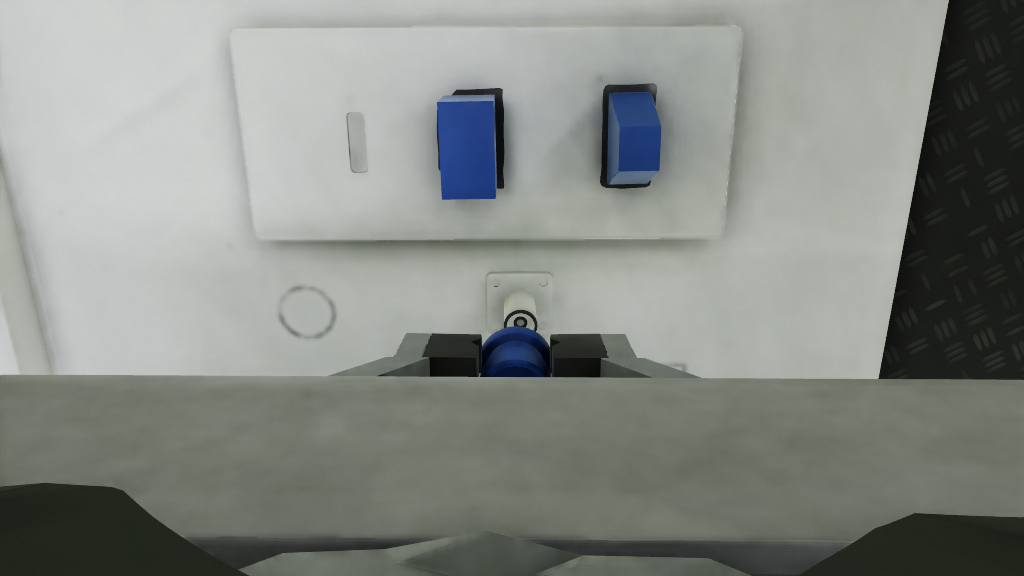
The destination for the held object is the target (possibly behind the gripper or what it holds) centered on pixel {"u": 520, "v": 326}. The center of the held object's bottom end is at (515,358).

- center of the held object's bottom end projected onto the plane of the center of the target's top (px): (514,301)
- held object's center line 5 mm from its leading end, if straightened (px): (516,369)

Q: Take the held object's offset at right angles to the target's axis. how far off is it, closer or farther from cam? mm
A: closer, 7 mm

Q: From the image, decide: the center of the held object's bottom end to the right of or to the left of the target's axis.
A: left

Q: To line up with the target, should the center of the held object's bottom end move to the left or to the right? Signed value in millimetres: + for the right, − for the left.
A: +1
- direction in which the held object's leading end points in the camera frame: [0.01, -0.33, 0.94]
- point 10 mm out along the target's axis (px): (521,342)
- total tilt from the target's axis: 1°
